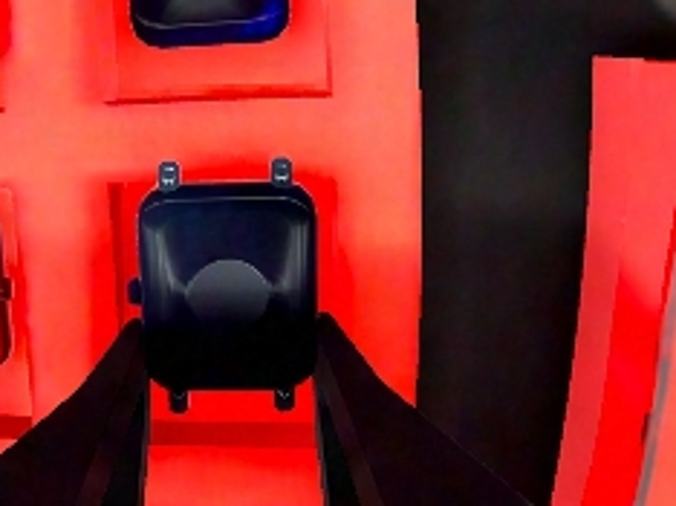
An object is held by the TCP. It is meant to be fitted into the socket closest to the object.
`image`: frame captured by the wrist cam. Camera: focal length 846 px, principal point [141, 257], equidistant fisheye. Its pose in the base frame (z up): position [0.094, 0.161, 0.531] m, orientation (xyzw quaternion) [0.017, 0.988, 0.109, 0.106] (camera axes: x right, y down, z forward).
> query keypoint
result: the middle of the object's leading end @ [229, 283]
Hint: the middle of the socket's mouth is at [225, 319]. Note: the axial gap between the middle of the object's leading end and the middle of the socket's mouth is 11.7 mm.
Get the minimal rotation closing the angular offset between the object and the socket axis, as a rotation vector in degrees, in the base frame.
[0, 6, 0]
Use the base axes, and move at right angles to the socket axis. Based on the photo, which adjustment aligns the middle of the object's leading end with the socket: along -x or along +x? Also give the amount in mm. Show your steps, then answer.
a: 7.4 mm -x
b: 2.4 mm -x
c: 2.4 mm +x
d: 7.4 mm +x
Move right ≈ 2.1 mm, along [-0.92, 0.39, 0.00]
Move farther from the camera ≈ 11.1 mm, along [0.39, 0.92, 0.00]
x: 2.1 × -0.92 + 11.1 × 0.39 = 2.4 mm
So: c
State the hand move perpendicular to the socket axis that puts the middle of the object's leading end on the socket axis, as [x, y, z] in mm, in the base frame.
[2.4, 11.1, 0.0]
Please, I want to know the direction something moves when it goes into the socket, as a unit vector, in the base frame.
[0.00, 0.00, -1.00]
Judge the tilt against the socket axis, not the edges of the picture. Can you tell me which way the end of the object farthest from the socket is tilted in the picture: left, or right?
Right
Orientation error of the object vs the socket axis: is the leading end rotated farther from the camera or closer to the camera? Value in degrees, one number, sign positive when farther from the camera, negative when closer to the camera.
2
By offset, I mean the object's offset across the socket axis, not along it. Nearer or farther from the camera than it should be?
nearer
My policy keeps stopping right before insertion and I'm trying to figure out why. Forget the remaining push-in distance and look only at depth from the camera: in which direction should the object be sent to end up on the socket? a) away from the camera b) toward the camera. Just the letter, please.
a
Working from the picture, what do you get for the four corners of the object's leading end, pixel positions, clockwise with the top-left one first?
[137, 182], [314, 176], [315, 378], [147, 381]
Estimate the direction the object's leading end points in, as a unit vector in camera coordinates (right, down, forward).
[0.10, -0.22, 0.97]
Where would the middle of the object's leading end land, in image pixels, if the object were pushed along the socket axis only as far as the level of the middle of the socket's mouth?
[234, 269]
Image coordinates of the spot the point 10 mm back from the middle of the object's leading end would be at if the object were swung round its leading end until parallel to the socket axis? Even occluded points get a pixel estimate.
[223, 296]
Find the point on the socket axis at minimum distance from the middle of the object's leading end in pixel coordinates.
[219, 336]
